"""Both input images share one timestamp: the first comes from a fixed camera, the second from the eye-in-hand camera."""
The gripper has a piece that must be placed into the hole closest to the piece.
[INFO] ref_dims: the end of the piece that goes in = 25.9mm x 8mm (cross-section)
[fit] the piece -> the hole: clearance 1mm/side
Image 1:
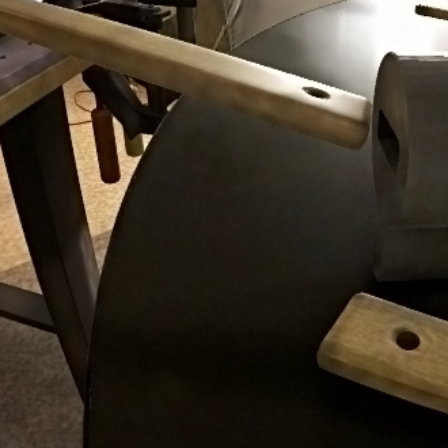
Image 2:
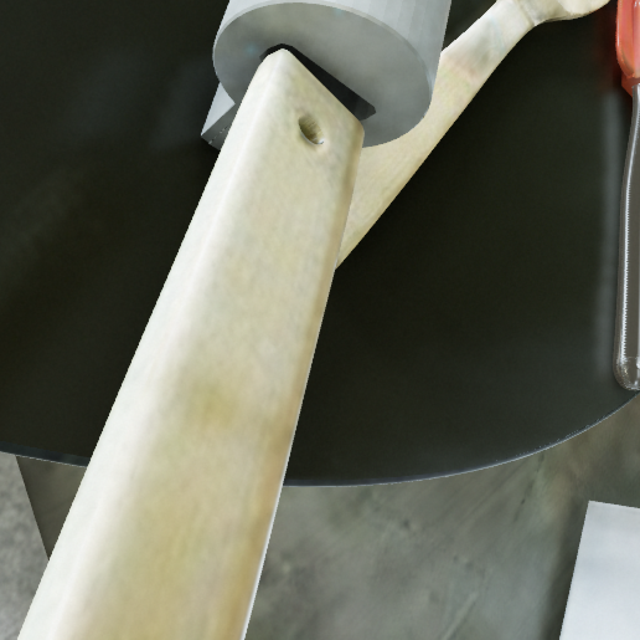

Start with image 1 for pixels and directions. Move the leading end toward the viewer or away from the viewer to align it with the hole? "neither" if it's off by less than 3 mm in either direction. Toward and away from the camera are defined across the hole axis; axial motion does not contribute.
neither
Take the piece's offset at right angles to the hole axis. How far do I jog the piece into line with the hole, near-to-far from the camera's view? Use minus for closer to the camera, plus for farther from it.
-0.8 mm
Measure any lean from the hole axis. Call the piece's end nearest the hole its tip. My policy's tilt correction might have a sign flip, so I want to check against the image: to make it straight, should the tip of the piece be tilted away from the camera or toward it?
The tip should be tilted away from the camera.
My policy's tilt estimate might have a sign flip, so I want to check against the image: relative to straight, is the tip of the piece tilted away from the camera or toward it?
The tip is tilted toward the camera.
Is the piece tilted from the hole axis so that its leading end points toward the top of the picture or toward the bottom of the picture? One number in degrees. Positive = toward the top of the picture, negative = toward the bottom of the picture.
-17.3
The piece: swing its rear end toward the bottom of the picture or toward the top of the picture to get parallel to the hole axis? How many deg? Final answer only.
Down, 17.3°
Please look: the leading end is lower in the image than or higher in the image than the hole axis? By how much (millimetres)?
Higher, 4.0 mm
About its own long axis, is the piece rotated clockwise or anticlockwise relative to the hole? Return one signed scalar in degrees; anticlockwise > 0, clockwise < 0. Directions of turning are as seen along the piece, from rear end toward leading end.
-0.5
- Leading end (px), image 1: (368, 125)
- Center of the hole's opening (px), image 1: (387, 140)
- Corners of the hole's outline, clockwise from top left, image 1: (379, 104), (400, 143), (396, 180), (377, 136)
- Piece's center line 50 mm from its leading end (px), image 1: (193, 72)
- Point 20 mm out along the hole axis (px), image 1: (313, 140)
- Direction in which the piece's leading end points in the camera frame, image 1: [0.95, 0.29, -0.11]
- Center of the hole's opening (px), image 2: (318, 85)
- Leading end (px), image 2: (315, 93)
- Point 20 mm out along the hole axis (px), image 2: (295, 164)
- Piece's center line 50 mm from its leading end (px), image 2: (249, 278)
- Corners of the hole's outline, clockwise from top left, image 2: (254, 58), (282, 38), (381, 111), (349, 126)
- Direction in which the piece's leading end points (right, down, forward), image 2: [0.25, -0.72, 0.65]
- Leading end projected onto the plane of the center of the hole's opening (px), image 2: (320, 74)
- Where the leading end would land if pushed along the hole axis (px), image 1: (386, 125)
